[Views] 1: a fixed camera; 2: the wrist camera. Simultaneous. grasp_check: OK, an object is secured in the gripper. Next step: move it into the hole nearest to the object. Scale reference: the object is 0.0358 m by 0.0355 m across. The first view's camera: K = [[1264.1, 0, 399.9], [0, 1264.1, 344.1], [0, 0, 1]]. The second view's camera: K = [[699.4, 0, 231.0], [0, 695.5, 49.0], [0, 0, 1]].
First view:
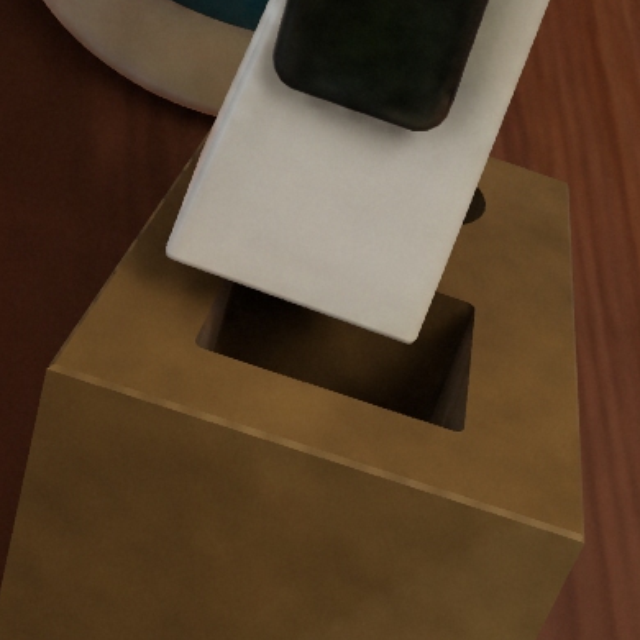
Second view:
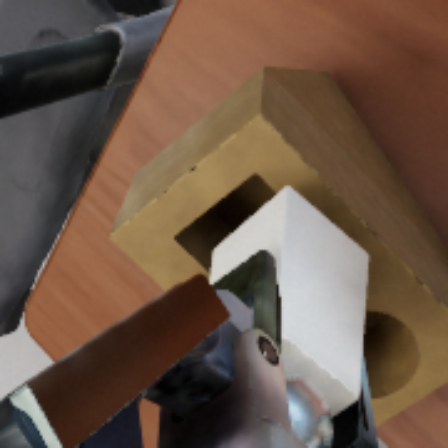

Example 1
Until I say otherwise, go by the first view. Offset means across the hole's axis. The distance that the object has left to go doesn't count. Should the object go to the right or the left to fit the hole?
It should go to the right.
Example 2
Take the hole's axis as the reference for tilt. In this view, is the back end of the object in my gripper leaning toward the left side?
No
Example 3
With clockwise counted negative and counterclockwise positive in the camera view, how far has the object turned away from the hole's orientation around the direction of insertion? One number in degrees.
+5°
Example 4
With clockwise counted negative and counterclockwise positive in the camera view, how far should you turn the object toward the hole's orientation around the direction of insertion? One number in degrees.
-5°
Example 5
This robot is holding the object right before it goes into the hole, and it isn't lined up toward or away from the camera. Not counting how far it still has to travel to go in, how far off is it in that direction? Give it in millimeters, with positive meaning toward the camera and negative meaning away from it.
-7.6 mm
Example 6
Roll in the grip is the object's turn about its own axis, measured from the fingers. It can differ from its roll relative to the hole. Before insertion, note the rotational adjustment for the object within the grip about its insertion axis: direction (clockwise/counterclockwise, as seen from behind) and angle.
Clockwise, 5°
